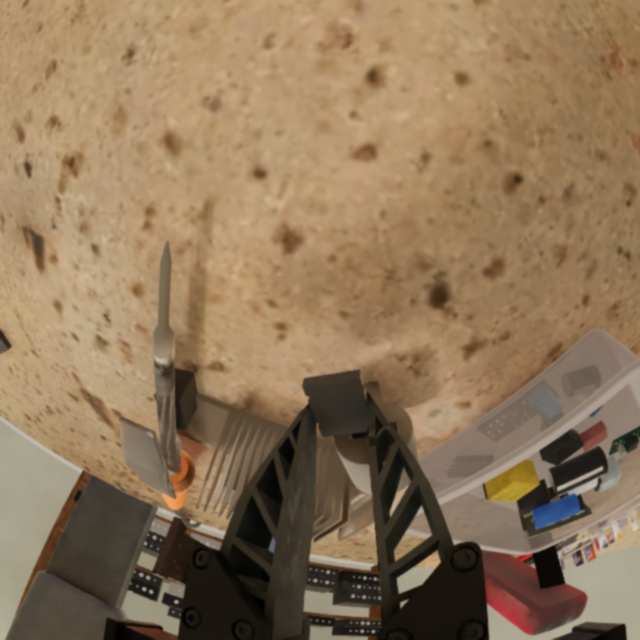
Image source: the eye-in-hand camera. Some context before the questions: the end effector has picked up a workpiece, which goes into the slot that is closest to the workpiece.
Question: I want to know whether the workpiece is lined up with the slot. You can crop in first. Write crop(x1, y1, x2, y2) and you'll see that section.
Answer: crop(260, 350, 410, 500)
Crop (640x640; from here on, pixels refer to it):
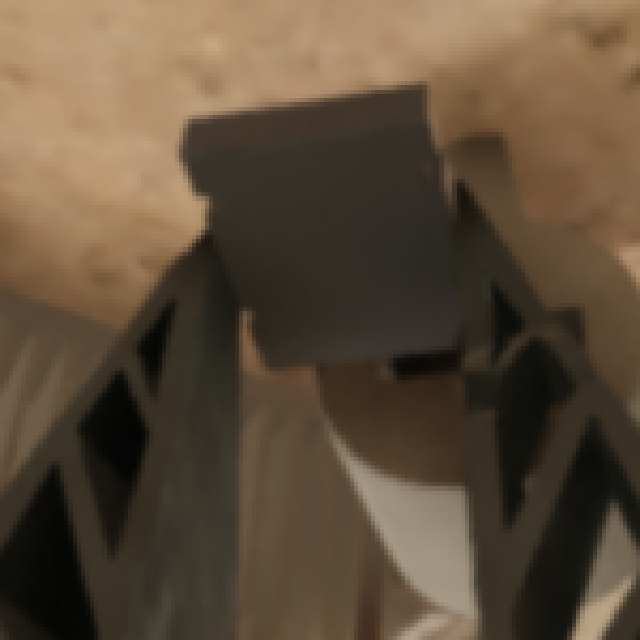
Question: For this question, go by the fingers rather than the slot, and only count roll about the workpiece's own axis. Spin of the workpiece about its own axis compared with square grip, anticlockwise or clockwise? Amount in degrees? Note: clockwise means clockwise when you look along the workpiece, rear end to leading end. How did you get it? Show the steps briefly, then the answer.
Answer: Across its leading end, its midline runs from [310, 371] to [452, 353]
Square in the fingers, that would run from [310, 371] to [452, 353]
So it's rolled about 0°
=> 0 deg
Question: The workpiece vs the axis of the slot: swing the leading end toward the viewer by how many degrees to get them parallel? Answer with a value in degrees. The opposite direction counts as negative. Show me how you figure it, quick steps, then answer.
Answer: If it were straight, the workpiece would be seen about 39° from end-on
It's seen about 44° from end-on
Its rear end leans 44 - 39 = 5° away from the viewer, so its leading end points toward the viewer
=> -5
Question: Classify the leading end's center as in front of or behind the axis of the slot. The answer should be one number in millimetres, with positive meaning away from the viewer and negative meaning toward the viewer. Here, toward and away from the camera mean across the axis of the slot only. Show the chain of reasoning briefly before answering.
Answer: Leading end at [380, 362], slot at [480, 344]
Gap along the axis ≈ 8.7 mm
Pushed straight in, it lands at [403, 416]
Its miss has a component of 39.9 px toward the viewer
Scale that way ≈ 8.2 px/mm
Offset = 39.9 / 8.2 = 4.9 mm
=> -4.9
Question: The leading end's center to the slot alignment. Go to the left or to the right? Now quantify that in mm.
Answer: 9.1 mm right
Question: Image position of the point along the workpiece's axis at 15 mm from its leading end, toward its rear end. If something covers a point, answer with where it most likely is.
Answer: [342, 243]
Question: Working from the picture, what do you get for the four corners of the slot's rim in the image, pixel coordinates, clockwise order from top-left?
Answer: [378, 336], [581, 305], [585, 351], [377, 382]
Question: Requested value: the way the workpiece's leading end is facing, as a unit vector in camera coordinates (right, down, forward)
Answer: [0.26, 0.86, 0.43]
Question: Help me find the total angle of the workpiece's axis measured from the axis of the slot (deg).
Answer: 5
